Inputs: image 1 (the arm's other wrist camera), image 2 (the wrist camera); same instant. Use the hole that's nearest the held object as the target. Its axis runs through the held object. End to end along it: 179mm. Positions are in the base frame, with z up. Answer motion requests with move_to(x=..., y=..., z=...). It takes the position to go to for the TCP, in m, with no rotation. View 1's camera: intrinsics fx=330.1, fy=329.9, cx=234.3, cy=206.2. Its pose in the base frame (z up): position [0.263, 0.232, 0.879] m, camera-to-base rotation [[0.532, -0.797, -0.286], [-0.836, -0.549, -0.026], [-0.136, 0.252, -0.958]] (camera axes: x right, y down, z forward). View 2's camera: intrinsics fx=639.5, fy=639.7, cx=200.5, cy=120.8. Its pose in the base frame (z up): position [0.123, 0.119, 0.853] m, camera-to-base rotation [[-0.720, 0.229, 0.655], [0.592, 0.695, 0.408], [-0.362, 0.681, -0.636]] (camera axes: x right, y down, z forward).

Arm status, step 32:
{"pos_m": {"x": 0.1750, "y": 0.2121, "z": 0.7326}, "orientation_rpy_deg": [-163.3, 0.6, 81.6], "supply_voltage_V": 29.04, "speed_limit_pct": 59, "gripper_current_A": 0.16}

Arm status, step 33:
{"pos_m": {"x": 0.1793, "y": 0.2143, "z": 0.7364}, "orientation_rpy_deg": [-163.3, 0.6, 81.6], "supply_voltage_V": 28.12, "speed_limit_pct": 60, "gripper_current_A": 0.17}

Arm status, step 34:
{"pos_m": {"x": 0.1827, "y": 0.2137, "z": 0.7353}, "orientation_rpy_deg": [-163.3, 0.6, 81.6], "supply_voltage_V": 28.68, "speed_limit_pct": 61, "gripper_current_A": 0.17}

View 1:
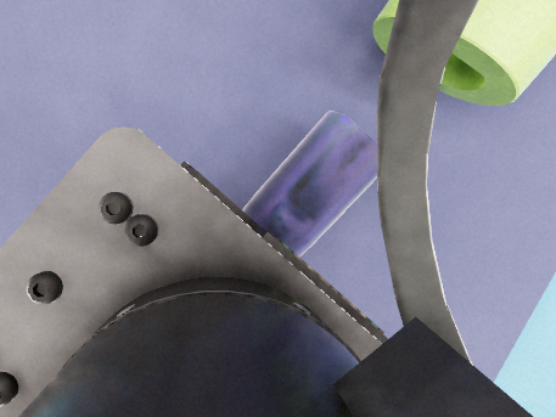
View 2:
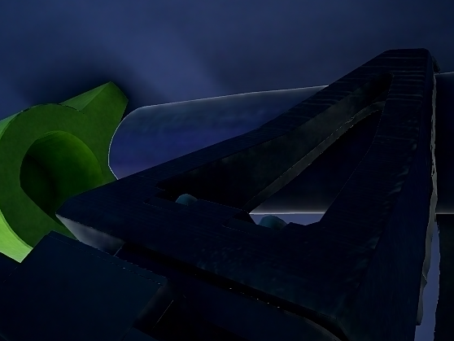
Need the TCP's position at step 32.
{"x": 0.1750, "y": 0.2121, "z": 0.7326}
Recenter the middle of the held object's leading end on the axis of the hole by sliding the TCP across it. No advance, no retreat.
move_to(x=0.1827, y=0.2079, z=0.7414)
